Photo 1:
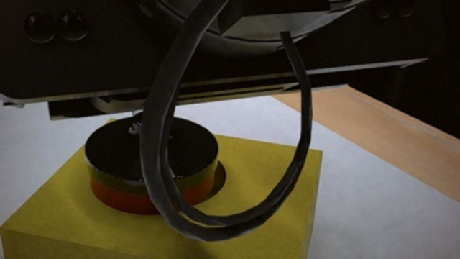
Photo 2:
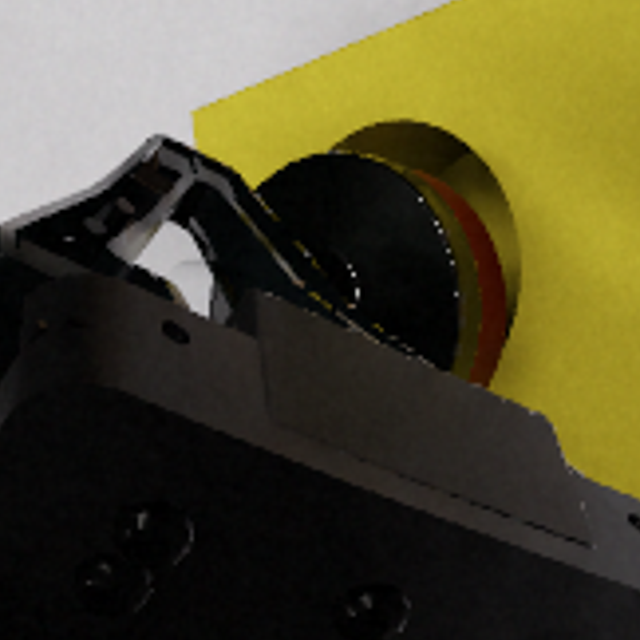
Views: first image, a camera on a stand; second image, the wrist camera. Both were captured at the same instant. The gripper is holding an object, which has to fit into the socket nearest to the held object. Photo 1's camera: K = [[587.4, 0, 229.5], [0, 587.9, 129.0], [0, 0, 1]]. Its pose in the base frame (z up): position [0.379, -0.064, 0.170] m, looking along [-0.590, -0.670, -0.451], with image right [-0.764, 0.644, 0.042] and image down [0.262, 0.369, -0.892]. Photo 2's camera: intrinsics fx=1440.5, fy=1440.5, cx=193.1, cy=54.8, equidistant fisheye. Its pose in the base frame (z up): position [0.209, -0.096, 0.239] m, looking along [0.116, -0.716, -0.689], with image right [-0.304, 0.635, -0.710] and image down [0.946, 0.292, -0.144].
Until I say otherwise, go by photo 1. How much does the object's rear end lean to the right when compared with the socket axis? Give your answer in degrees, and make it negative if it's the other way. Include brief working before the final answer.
Leading end at (152, 178)
10 mm back along its center line: (152, 157)
If it were straight, that would be at (152, 157)
The difference has a component of 0.3 px to the right
At about 2.54 px/mm, that's 0.3 / 2.54 = 0.1 mm
Its rear end leans asin(0.1 / 10) = 1° that way, so its leading end points to the left
Answer: 1
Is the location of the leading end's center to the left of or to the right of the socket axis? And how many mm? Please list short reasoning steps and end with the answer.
Leading end at (152, 178), socket at (162, 173)
Gap along the axis ≈ 0.9 mm
Pushed straight in, it lands at (152, 180)
Its miss has a component of 9.9 px to the left
Scale that way ≈ 2.46 px/mm
Offset = 9.9 / 2.46 = 4.0 mm
Answer: 4.0 mm left
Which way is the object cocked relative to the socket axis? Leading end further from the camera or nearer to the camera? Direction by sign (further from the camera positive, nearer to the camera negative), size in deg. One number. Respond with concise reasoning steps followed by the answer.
If it were straight, the object would be seen about 58° from end-on
It's seen about 57° from end-on
Its rear end leans 58 - 57 = 1° nearer to the camera, so its leading end points further from the camera
Answer: 1
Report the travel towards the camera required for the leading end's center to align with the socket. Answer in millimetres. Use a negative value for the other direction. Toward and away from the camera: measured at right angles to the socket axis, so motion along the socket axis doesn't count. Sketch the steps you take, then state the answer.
Photo 1: leading end at (152, 178), socket at (162, 173)
Photo 2: leading end at (383, 311), socket at (390, 273)
Let g be the gap along the axis, d the offset away from photo 1's camera, and s the offset to the right in photo 1
s ≈ -4.0 mm
In photo 1 it looks -1.9 mm out along the axis: 0.86 g + 0.52 d = -1.9
In photo 2 it looks 6.5 mm across the axis (down is positive): -0.81 d - 0.59 s = 6.5
Solving: g = 0.9 mm, d = -5.1 mm
Answer: -5.1
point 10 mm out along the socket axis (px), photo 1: (162, 152)
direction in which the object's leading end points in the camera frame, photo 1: [-0.06, 0.88, 0.47]
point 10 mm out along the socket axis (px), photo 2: (353, 271)
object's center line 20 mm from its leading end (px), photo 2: (309, 311)
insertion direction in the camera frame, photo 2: [0.71, 0.14, 0.69]
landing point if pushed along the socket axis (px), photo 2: (386, 311)
